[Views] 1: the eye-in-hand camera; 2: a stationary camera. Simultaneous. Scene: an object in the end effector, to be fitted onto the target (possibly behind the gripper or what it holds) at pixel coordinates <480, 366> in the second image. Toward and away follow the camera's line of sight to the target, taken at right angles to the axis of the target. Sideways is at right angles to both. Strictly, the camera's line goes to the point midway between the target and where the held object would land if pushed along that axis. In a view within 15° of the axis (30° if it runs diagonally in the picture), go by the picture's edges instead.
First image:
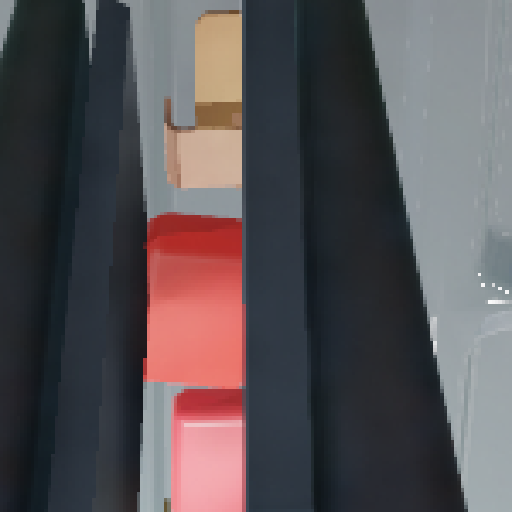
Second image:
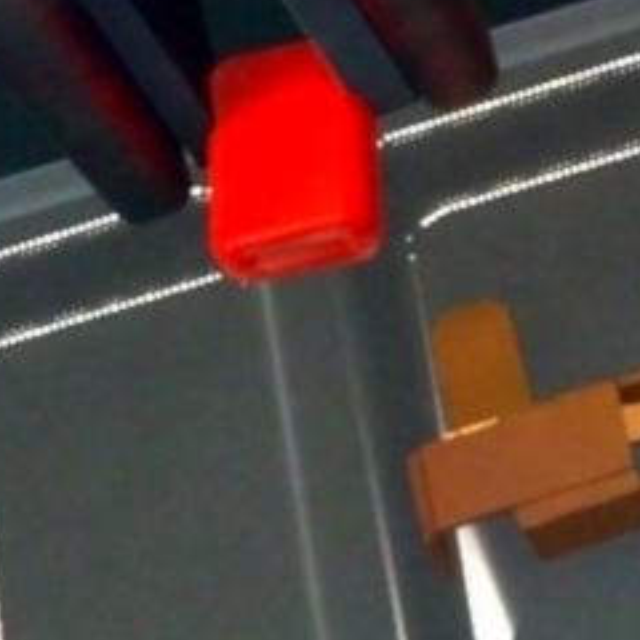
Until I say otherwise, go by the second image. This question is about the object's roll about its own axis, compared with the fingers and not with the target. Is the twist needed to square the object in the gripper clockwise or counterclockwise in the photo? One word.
counterclockwise

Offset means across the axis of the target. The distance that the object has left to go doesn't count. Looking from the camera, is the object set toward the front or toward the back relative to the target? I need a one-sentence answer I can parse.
It is set toward the front.

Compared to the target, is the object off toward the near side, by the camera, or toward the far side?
Toward the near side, 0.9 mm.

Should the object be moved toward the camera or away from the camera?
away from the camera

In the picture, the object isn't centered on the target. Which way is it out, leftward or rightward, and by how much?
Leftward, 2.5 mm
